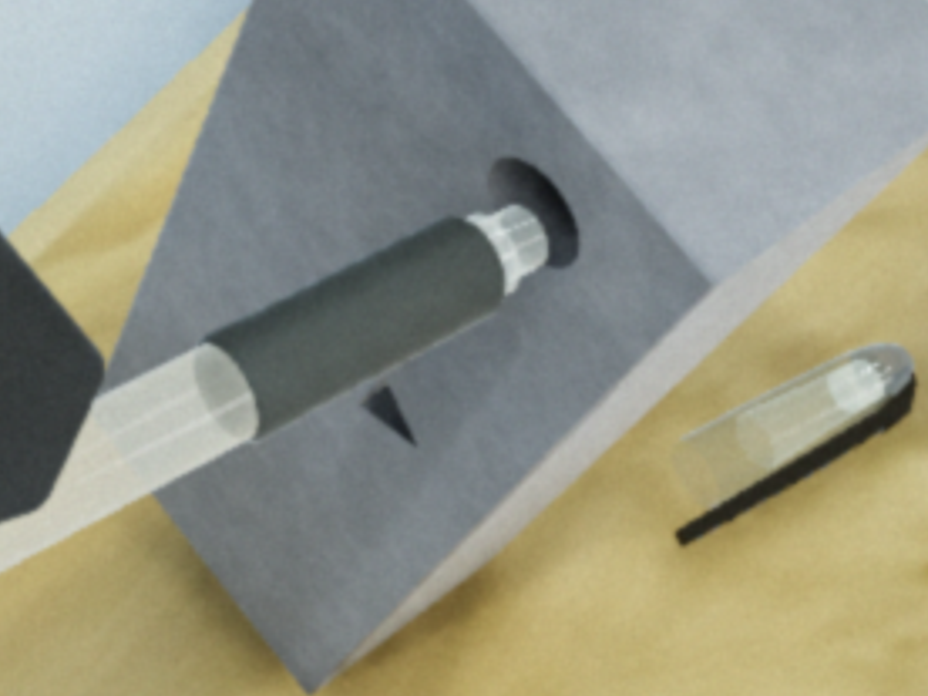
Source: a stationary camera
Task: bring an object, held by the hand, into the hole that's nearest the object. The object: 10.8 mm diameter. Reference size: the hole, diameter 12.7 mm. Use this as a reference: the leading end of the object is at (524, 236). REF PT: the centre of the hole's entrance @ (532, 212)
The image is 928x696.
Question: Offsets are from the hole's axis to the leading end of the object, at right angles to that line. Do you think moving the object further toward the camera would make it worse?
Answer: Yes

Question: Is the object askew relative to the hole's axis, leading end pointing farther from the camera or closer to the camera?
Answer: Farther

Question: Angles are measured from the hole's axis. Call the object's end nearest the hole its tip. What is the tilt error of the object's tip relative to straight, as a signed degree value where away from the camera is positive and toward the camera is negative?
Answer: +6°

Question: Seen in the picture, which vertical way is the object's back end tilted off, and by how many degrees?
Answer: Up, 6°

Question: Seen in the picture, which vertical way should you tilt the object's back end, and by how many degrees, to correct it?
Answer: Down, 6°

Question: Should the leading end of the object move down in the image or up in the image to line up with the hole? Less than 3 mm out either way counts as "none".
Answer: none
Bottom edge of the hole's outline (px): (570, 265)
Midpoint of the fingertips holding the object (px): (39, 410)
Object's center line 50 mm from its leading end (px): (108, 453)
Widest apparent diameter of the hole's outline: 129 px
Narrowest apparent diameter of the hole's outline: 66 px
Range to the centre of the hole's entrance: 22.4 cm
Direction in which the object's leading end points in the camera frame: [0.81, -0.41, 0.42]
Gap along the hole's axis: 2.9 mm
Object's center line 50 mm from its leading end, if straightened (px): (124, 514)
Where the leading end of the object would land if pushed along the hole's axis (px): (545, 221)
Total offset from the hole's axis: 1.7 mm
